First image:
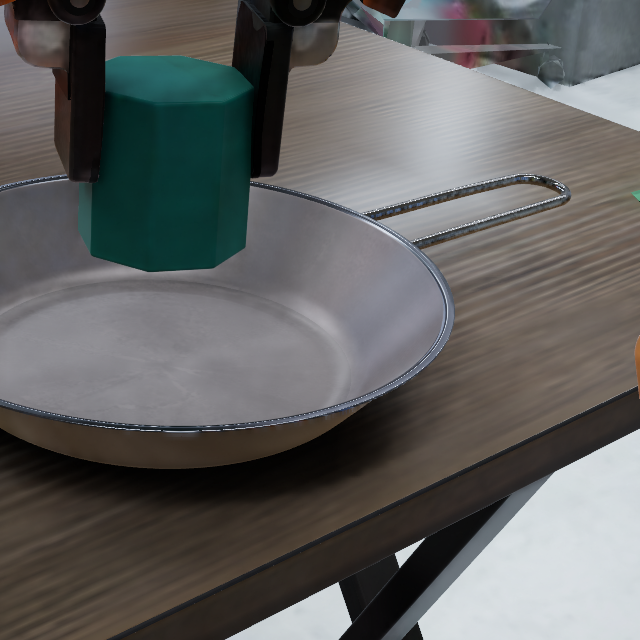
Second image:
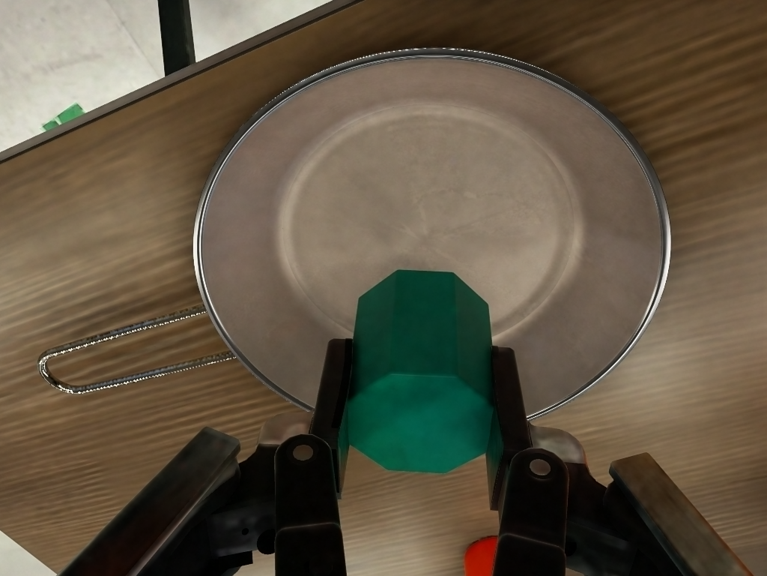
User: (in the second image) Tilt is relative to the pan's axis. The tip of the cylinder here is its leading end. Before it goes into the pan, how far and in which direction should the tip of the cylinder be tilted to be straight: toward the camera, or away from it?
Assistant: 2° away from the camera
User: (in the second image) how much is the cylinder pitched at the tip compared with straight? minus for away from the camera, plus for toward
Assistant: +2°
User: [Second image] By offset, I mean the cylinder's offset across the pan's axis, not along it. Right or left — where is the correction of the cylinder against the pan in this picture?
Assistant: Right
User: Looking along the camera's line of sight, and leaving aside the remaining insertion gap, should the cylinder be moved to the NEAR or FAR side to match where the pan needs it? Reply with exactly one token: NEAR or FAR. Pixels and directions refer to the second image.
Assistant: NEAR
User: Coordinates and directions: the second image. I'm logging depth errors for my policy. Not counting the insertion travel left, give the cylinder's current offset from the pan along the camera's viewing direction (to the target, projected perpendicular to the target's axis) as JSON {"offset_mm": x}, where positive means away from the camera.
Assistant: {"offset_mm": 8.7}
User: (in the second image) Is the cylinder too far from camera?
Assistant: Yes
